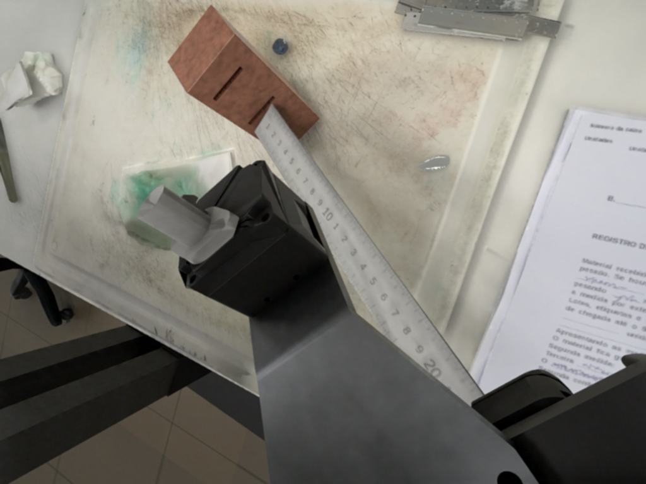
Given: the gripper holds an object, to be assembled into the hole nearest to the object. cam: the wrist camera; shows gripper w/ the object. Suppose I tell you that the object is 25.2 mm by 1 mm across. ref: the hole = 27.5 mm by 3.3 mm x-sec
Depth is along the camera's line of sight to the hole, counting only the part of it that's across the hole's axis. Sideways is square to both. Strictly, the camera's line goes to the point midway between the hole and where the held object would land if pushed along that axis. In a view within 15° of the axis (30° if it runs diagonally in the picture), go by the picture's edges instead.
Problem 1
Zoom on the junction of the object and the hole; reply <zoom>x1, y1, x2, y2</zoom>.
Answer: <zoom>220, 70, 350, 200</zoom>
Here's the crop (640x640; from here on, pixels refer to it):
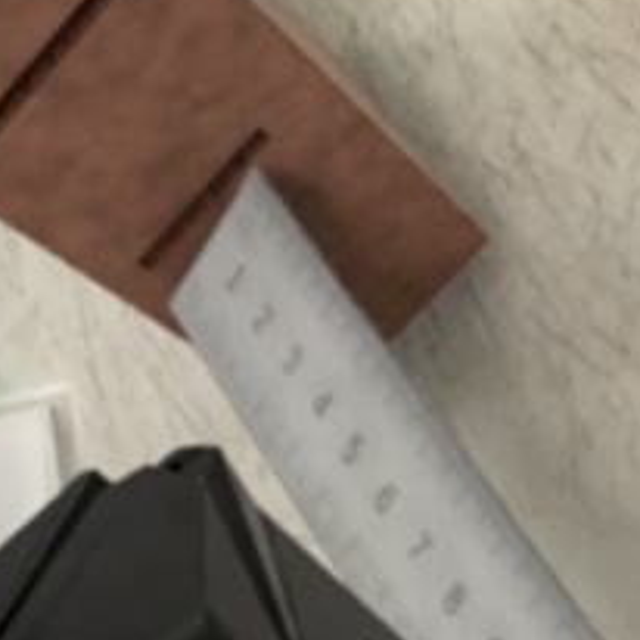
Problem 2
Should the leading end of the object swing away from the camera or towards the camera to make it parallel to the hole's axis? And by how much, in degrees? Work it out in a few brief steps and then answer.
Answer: If it were straight, the object would be seen about 45° from end-on
It's seen about 40° from end-on
Its back end leans 45 - 40 = 5° towards the camera, so its leading end points away from the camera
Answer: towards, 5°
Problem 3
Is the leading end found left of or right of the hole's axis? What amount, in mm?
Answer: left, 2.3 mm
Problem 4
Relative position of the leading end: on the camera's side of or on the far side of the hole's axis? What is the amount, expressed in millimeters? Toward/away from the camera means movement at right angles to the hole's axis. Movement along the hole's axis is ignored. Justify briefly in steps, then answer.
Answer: Leading end at (212,237), hole at (203,200)
Gap along the axis ≈ 6.8 mm
Pushed straight in, it lands at (192,210)
Its miss has a component of 1.1 px away from the camera
Scale that way ≈ 5.19 px/mm
Offset = 1.1 / 5.19 = 0.2 mm
Answer: far side, 0.2 mm
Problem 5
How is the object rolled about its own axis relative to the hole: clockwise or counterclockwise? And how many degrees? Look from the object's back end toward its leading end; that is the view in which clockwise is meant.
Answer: counterclockwise, 12°
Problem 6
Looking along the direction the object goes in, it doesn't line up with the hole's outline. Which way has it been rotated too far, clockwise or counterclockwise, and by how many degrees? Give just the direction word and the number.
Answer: counterclockwise 12
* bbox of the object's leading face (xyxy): [167, 166, 259, 306]
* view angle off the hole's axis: 44°
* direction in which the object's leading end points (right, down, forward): [-0.47, -0.75, 0.47]
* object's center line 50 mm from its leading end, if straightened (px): (374,460)
